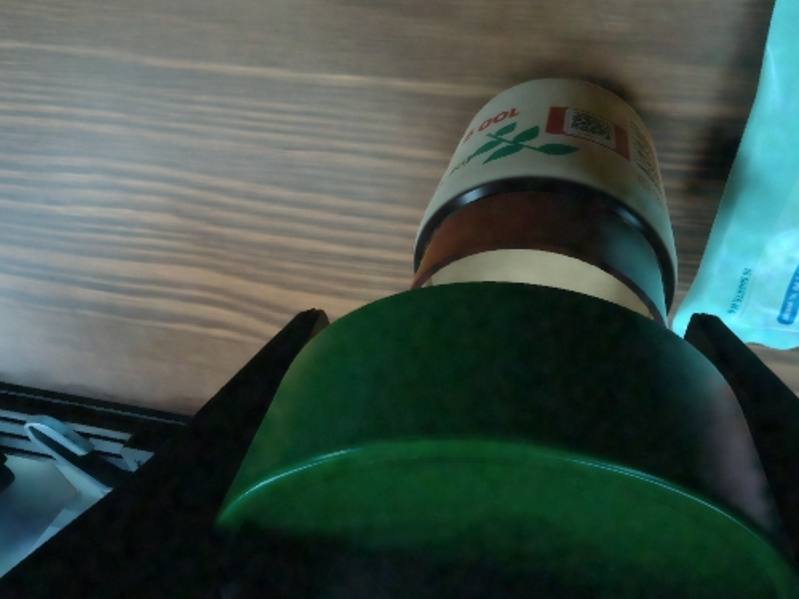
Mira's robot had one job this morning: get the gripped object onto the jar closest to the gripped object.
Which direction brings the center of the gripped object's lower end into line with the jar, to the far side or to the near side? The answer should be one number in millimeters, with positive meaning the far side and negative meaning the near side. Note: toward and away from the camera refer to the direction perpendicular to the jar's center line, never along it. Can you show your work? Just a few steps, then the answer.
Leading end at (503, 461), jar at (529, 348)
Gap along the axis ≈ 37.1 mm
Pushed straight on, it lands at (531, 289)
Its miss has a component of 57.9 px to the near side
Scale that way ≈ 3.31 px/mm
Offset = 57.9 / 3.31 = 17.5 mm
Final answer: 17.5
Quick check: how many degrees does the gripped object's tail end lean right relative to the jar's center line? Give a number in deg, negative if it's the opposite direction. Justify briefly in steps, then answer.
Leading end at (503, 461)
10 mm back along its center line: (499, 531)
If it were straight, that would be at (491, 533)
The difference has a component of 7.1 px right
At about 7.72 px/mm, that's 7.1 / 7.72 = 0.9 mm
Its tail end leans asin(0.9 / 10) = 5° that way, so its leading end points left
Final answer: 5
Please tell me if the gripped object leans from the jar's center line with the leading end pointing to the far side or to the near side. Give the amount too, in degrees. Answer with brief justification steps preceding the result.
Leading end at (503, 461)
10 mm back along its center line: (499, 531)
If it were straight, that would be at (491, 533)
The difference has a component of 2.5 px to the near side
At about 3.55 px/mm, that's 2.5 / 3.55 = 0.7 mm
Its tail end leans asin(0.7 / 10) = 4° that way, so its leading end points to the far side
Final answer: Far side, 4 degrees
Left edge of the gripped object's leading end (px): (278, 434)
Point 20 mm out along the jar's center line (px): (517, 428)
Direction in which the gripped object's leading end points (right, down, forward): [0.09, -0.52, 0.85]
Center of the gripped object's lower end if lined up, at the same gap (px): (504, 520)
